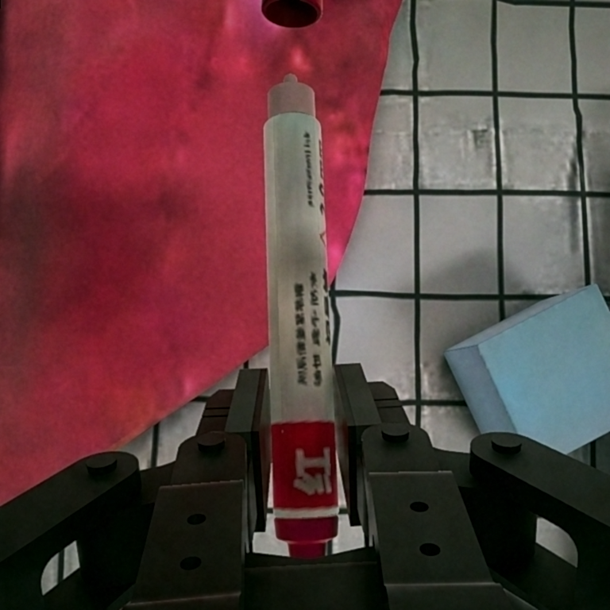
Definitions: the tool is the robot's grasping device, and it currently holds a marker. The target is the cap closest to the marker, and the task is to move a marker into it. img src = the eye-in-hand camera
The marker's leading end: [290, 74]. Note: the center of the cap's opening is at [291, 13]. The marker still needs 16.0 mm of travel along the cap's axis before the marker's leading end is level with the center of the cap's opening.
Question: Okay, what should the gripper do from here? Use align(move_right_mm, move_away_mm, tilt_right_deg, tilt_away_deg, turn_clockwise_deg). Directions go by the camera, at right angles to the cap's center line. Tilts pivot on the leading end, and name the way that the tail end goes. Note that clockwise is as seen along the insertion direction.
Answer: align(-0.6, -2.3, -5, 8, 0)
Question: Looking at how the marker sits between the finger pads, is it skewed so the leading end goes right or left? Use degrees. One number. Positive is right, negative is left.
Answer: 1
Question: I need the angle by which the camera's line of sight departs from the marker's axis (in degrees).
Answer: 57°
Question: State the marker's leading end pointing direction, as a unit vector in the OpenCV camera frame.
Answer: [-0.04, -0.97, 0.23]
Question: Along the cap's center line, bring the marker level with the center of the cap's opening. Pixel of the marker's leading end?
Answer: [293, 18]
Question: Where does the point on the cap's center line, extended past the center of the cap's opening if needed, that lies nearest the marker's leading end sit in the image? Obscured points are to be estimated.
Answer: [288, 70]
